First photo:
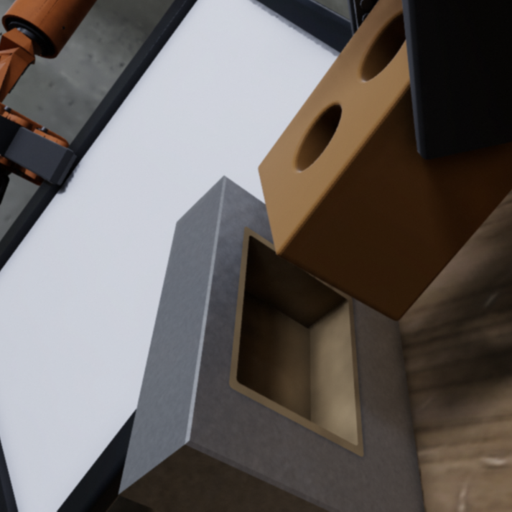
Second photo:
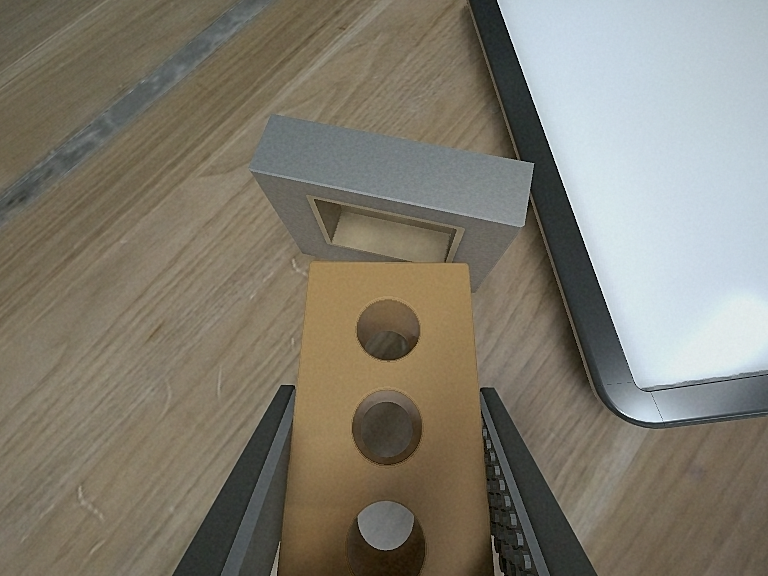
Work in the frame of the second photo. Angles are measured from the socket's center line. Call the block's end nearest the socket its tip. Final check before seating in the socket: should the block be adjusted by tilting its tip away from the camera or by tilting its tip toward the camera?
It should be adjusted by tilting its tip 7° toward the camera.

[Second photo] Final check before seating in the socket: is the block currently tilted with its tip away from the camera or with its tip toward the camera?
It is tilted with its tip 7° away from the camera.

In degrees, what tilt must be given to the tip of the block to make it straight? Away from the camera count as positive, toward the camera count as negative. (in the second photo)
-7°

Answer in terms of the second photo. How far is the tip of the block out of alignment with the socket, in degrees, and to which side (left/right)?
13 degrees, left

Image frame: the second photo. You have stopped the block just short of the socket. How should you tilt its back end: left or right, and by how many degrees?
Left, 13°

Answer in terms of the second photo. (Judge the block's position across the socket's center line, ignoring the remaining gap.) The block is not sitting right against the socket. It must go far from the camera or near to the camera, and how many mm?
Far from the camera, by 15.4 mm.

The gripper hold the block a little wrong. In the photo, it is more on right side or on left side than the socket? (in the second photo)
Right side

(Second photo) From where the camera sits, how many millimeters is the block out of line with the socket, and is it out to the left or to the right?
6.1 mm, to the right
